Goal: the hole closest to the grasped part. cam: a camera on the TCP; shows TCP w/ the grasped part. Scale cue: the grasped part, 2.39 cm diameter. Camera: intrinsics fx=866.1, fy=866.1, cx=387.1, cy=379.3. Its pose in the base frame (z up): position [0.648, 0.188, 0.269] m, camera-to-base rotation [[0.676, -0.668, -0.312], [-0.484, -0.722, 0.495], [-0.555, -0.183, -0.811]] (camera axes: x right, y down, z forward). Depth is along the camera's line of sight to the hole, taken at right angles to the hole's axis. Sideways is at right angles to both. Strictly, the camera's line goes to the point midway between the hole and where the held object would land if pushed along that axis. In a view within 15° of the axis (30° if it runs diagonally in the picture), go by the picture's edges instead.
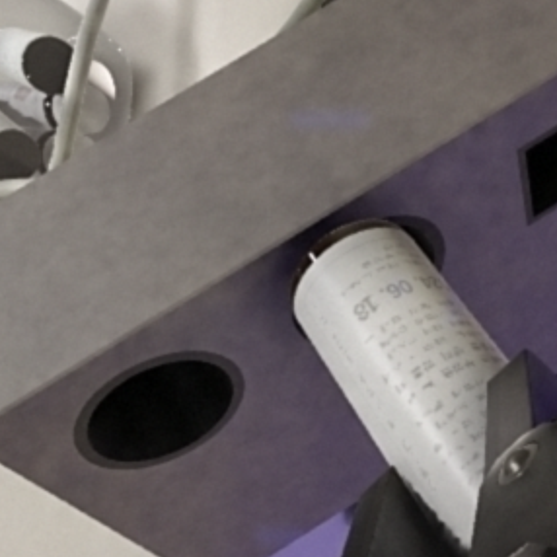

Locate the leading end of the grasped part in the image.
(347, 269)

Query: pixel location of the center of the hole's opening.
(370, 284)

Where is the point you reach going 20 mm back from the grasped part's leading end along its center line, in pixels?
(404, 349)

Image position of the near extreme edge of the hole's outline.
(344, 246)

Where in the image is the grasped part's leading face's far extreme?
(370, 301)

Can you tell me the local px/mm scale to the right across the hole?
5.2

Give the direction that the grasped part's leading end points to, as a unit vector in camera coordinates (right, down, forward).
[-0.48, -0.71, 0.51]

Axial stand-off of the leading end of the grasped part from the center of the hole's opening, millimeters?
5.2 mm

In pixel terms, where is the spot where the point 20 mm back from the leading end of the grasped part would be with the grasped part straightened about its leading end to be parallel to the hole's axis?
(404, 350)

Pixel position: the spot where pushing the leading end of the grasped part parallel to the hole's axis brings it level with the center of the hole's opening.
(333, 249)

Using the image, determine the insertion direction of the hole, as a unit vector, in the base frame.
[0.00, 1.00, 0.00]

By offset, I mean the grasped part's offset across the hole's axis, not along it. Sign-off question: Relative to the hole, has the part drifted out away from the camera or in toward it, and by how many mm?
In toward the camera, 15.0 mm

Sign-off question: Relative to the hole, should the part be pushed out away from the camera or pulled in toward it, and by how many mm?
Out away from the camera, 15.0 mm

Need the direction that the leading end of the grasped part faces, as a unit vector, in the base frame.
[-0.01, 1.00, -0.02]

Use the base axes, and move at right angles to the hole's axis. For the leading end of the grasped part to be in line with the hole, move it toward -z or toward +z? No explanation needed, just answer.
-z

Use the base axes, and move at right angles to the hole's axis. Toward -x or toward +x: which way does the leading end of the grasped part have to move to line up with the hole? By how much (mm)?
-x, 2.9 mm

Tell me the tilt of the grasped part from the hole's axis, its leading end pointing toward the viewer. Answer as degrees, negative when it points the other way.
-1.0
